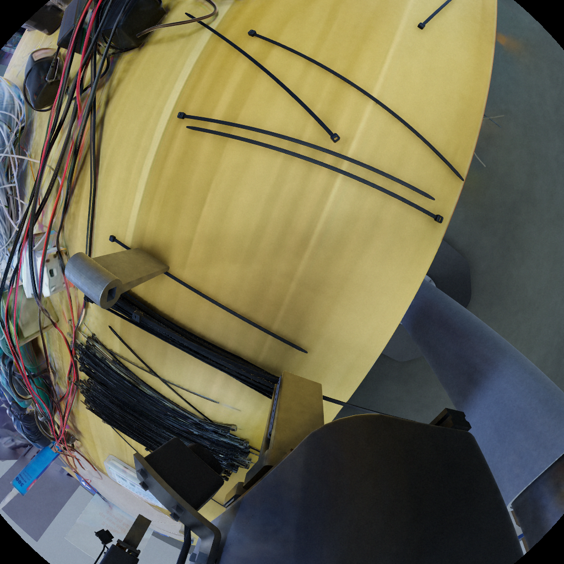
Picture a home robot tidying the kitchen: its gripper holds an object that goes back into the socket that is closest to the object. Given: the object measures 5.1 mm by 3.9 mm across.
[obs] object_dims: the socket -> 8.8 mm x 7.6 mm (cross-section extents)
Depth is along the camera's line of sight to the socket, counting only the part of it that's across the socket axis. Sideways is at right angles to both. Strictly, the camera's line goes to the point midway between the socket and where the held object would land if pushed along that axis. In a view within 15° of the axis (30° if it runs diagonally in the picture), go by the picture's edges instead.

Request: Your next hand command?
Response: Tilt the object's rear end 5° down in the image, pivoting on its leading end. Twist it 5° clockwise, as seen from its rear end. Shift the object 0.18 cm up in the image and 0.53 cm toward the camera. Then slide it straight in.
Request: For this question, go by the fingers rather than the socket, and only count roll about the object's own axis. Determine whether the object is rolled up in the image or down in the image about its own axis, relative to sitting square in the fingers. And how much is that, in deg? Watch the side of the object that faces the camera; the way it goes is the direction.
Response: Hard to tell from this view: probably between 26° up and 27° down. A closer look or another angle would help.
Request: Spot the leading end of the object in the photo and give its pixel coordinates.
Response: [134, 314]
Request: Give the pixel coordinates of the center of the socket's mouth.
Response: [111, 294]
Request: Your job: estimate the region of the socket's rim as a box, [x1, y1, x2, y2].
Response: [106, 286, 116, 302]
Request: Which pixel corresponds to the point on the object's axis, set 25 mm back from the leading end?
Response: [168, 333]
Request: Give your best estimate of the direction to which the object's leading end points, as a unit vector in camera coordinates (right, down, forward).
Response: [-0.92, -0.40, -0.03]
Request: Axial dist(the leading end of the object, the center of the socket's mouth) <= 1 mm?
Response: No
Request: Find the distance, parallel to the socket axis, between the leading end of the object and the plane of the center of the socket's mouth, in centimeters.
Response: 1.78 cm
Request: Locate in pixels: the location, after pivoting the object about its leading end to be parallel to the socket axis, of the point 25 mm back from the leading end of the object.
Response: [167, 336]
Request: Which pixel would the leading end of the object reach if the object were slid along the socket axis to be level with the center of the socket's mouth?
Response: [113, 299]
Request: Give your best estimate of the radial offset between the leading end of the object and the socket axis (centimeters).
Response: 0.56
